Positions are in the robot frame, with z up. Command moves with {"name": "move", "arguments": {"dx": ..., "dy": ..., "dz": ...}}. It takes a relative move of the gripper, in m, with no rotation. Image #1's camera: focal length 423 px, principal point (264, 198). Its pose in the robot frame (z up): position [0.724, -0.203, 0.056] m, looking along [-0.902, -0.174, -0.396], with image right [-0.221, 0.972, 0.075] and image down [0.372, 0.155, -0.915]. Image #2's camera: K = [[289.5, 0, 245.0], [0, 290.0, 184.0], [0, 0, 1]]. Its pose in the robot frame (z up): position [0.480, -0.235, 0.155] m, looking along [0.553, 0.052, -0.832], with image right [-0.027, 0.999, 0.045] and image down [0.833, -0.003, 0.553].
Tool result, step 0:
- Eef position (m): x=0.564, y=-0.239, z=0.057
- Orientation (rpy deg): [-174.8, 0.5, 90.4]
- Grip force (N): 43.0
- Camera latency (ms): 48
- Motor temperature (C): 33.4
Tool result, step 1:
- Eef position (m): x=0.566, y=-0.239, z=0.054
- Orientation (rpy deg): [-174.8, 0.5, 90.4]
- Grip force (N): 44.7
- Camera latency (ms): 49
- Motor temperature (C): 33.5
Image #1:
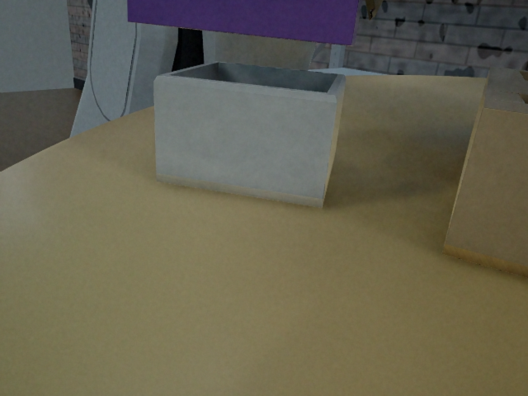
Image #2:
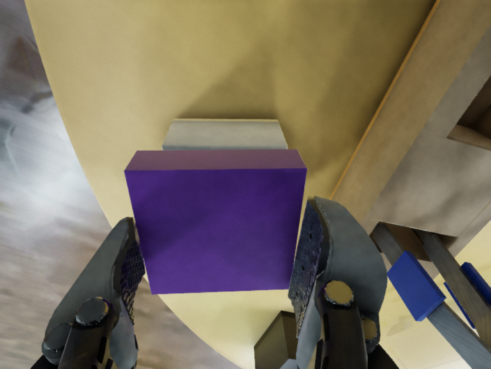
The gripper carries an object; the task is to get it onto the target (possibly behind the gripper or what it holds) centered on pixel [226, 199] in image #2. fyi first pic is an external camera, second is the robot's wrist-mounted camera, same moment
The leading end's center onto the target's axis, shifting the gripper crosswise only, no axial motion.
{"name": "move", "arguments": {"dx": 0.001, "dy": 0.002, "dz": 0.000}}

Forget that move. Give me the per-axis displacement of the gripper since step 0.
x=0.002, y=0.000, z=-0.003

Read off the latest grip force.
44.7 N

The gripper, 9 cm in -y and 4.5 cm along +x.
{"name": "move", "arguments": {"dx": 0.045, "dy": -0.090, "dz": 0.000}}
